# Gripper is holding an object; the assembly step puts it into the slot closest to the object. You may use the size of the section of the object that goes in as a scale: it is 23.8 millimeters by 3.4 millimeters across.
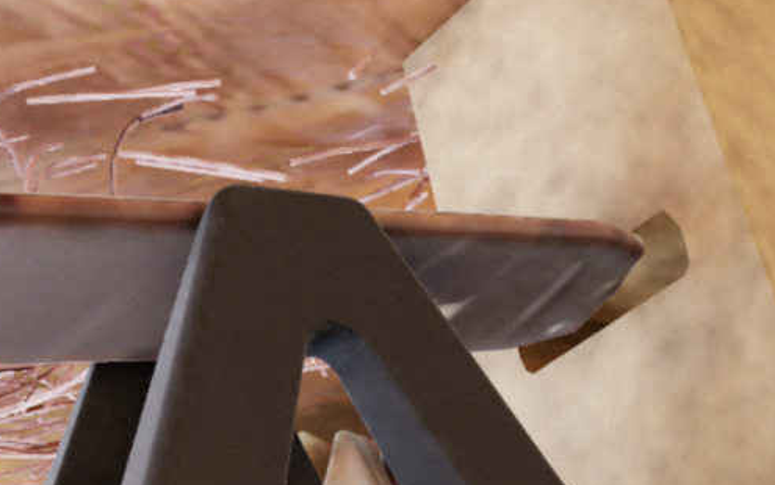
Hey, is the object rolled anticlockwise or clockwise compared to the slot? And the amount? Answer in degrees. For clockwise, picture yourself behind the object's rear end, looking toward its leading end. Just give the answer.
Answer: anticlockwise, 6°
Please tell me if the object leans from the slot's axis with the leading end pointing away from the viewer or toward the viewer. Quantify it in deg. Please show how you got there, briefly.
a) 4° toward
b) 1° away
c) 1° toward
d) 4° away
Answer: If it were straight, the object would be seen about 45° from end-on
It's seen about 49° from end-on
Its rear end leans 49 - 45 = 4° away from the viewer, so its leading end points toward the viewer
Answer: a
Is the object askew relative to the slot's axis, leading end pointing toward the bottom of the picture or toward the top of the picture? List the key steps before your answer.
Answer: Leading end at (606, 289)
50 mm back along its center line: (196, 286)
If it were straight, that would be at (216, 234)
The difference has a component of 54.5 px toward the bottom of the picture
At about 11.0 px/mm, that's 54.5 / 11.0 = 5.0 mm
Its rear end leans asin(5.0 / 50) = 6° that way, so its leading end points toward the top of the picture
Answer: up
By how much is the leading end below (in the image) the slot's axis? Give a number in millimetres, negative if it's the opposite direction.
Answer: -0.7
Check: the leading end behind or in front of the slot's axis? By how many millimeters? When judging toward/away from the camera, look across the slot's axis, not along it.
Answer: in front, 3.4 mm
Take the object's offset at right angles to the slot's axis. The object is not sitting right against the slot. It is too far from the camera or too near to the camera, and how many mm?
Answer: Too near to the camera, by 3.4 mm.
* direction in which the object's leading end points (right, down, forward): [0.82, 0.08, 0.56]
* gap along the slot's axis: 1.7 mm
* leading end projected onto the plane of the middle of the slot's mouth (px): (617, 291)
